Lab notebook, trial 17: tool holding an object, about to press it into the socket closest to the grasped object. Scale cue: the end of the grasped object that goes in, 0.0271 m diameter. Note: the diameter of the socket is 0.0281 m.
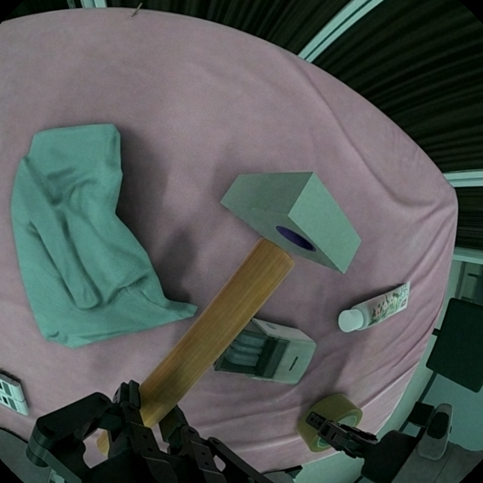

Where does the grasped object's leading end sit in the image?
(278, 249)
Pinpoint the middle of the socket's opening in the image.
(295, 239)
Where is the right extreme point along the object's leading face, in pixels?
(295, 262)
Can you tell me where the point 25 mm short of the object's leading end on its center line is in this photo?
(254, 281)
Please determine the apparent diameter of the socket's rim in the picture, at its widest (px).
40
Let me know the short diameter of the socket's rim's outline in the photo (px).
9
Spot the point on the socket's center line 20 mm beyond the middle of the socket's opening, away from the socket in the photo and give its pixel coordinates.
(280, 263)
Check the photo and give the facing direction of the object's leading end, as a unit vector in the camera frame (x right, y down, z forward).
[0.62, -0.78, 0.07]
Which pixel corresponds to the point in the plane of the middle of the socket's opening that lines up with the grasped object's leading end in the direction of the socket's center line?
(290, 230)
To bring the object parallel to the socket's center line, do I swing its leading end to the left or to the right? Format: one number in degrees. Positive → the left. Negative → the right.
+6
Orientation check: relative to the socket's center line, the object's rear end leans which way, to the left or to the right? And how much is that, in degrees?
6° left
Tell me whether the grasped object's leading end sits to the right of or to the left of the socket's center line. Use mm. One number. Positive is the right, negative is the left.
-6
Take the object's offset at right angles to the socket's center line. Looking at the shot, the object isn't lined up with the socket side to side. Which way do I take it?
Right
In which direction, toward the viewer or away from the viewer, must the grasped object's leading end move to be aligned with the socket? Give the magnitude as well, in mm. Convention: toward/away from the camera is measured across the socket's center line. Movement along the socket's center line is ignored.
Hard to tell from this view: somewhere between 3 mm away and 17 mm away. A closer look or another angle would help.
